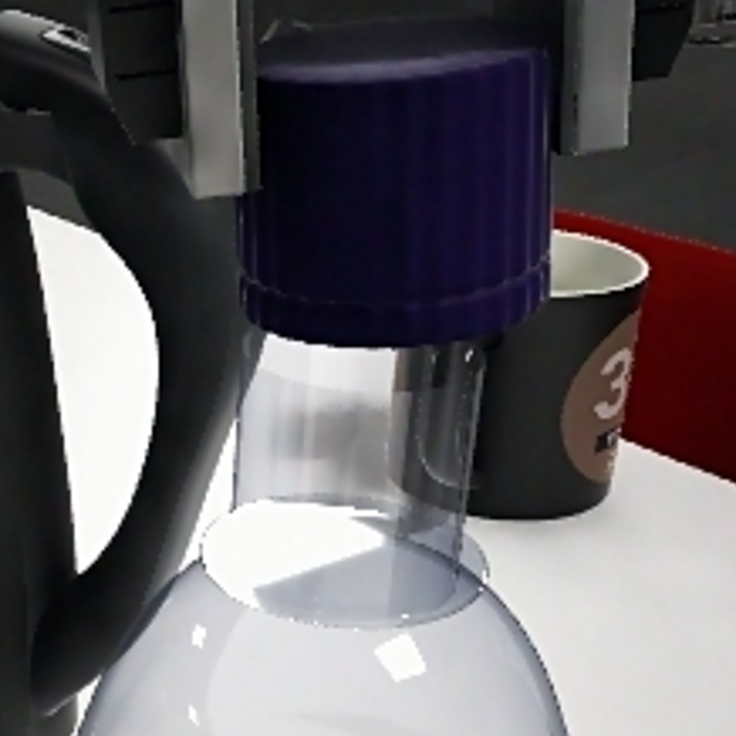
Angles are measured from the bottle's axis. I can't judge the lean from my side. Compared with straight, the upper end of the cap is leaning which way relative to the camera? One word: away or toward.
toward
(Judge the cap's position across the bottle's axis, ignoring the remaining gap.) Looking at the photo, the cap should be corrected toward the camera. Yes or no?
No
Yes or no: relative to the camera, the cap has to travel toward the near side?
No
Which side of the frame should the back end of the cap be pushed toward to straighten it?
Right
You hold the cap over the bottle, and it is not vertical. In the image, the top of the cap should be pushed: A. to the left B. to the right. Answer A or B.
B
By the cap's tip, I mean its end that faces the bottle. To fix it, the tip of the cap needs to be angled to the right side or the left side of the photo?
It needs to be angled to the left side.
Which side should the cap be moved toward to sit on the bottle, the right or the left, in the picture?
left
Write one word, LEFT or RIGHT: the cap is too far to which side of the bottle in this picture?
RIGHT
